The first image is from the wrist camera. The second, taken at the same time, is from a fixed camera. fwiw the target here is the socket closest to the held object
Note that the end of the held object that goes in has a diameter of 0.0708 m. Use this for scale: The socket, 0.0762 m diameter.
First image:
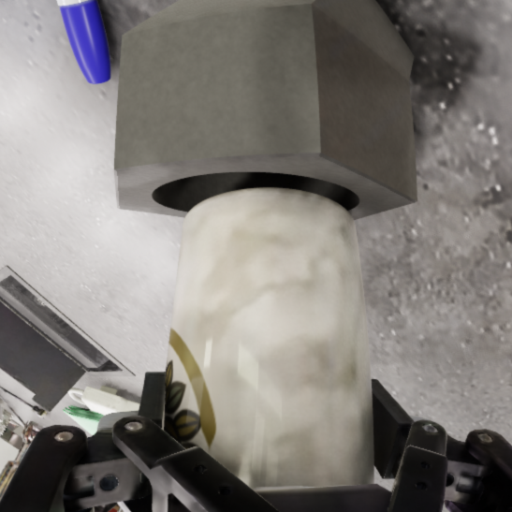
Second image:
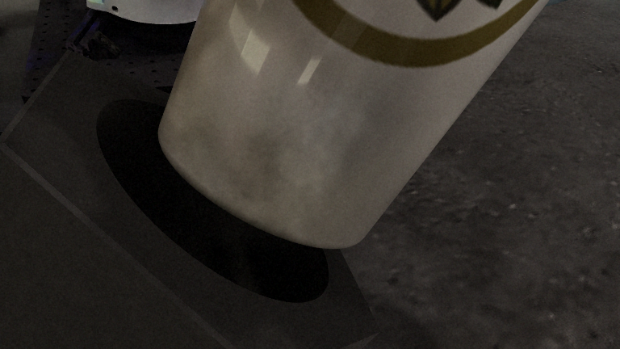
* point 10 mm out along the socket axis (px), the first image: (255, 226)
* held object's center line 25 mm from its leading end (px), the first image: (269, 283)
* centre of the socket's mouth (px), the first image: (255, 200)
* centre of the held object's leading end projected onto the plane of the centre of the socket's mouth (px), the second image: (249, 199)
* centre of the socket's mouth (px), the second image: (228, 191)
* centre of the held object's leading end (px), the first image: (268, 221)
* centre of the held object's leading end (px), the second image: (264, 182)
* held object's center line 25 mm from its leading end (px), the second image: (305, 108)

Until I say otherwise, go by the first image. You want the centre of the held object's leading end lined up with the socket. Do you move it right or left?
left
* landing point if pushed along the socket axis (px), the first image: (269, 204)

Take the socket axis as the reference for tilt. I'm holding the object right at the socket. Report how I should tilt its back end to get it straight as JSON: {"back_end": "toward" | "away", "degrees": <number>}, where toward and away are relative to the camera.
{"back_end": "away", "degrees": 12}

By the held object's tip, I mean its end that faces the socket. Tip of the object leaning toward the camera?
No
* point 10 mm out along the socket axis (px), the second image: (250, 165)

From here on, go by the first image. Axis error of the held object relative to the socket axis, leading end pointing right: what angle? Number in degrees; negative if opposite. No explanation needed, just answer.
-1

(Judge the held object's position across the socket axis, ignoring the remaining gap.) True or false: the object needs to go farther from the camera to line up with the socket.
False

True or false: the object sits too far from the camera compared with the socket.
True
